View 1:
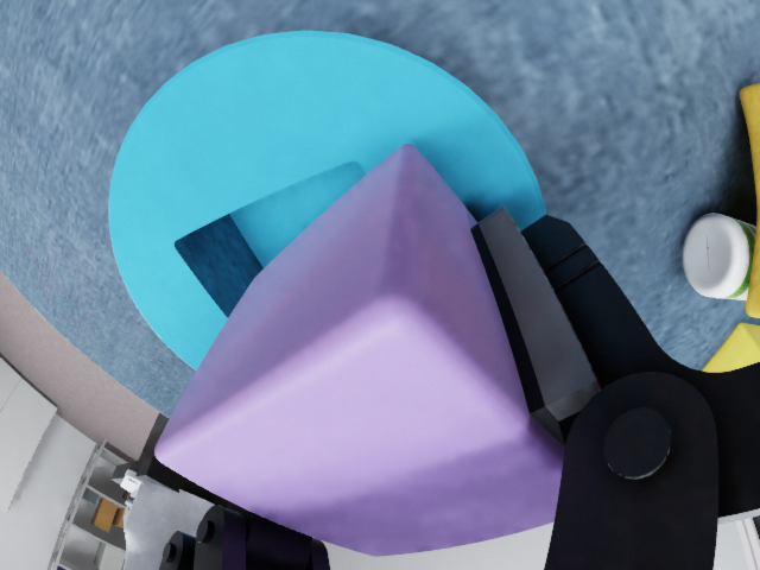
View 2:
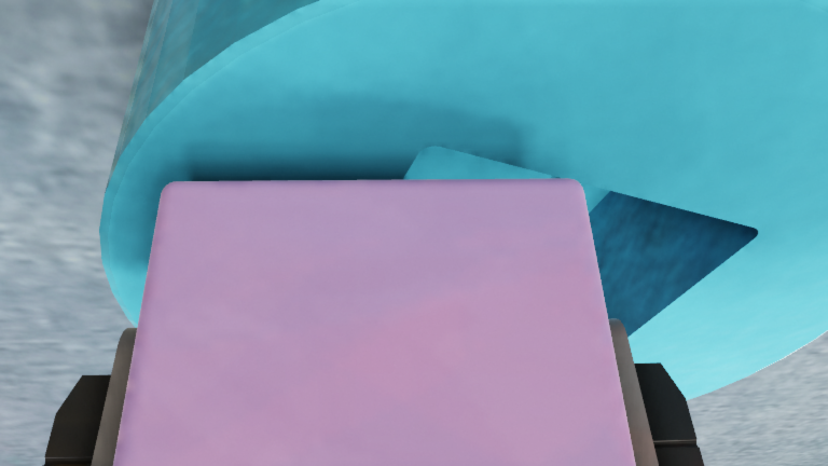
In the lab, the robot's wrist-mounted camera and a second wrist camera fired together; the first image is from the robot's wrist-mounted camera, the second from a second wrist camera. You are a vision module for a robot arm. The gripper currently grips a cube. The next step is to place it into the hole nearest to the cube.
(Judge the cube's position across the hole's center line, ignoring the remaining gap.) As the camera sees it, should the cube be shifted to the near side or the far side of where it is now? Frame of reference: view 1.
the far side
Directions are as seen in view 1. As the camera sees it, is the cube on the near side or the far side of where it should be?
the near side
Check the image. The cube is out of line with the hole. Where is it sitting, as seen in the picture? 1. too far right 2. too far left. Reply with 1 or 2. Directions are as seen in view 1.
1
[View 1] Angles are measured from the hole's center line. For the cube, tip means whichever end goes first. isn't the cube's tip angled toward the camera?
no
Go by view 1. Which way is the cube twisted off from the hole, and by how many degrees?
Counterclockwise, 21°
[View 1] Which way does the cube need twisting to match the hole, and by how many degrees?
Clockwise, 21°
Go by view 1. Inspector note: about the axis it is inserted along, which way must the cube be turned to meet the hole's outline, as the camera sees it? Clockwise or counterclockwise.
clockwise
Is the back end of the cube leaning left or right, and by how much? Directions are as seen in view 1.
Left, 3°
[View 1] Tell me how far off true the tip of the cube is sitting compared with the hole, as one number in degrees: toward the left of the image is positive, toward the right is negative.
-3°
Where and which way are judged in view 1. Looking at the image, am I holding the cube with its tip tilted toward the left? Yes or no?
No
